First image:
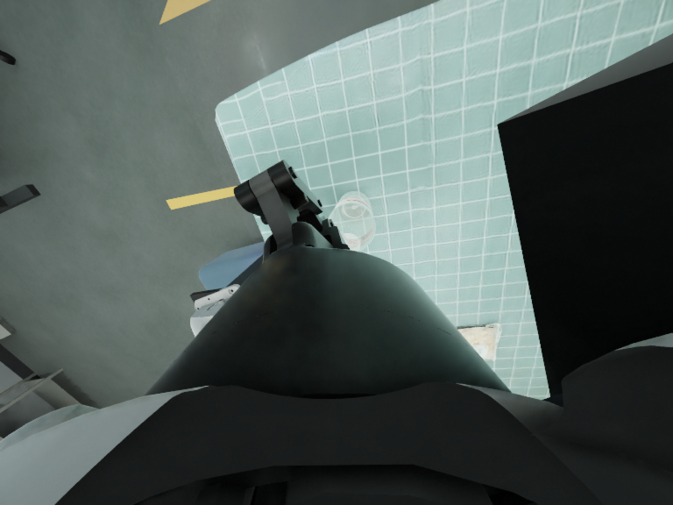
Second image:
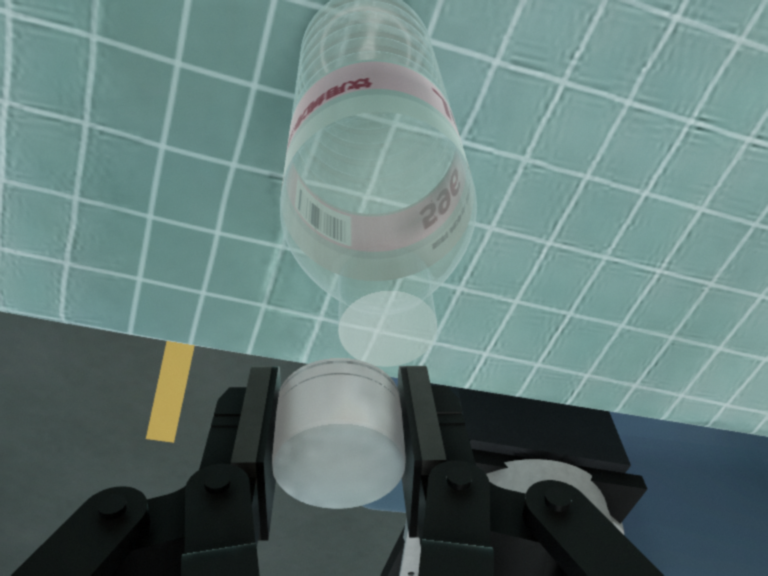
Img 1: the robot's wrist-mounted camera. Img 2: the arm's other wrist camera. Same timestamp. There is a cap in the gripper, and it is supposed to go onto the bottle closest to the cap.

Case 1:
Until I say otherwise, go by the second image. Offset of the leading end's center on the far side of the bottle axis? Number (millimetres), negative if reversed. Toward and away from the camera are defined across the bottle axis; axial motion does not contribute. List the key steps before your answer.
The second image: leading end at (339, 402), bottle at (388, 330)
The first image: leading end at (331, 244), bottle at (347, 245)
Let g be the gap along the axis, d the offset away from the second image's camera, and s the offset to the right in the second image
s ≈ -13.2 mm
In the second image it looks 17.1 mm out along the axis: 0.65 g + 0.76 d + 0.04 s = 17.1
In the first image it looks -15.2 mm across the axis (right is positive): -0.79 d + 0.61 s = -15.2
Solving: g = 16.5 mm, d = 9.0 mm
=> 9.0
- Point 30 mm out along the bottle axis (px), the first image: (345, 257)
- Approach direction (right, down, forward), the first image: [0.11, -0.39, 0.91]
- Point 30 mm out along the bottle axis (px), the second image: (394, 414)
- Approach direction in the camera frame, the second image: [-0.05, -0.60, 0.80]
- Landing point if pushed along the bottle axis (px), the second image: (339, 357)
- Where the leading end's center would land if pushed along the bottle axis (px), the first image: (334, 238)
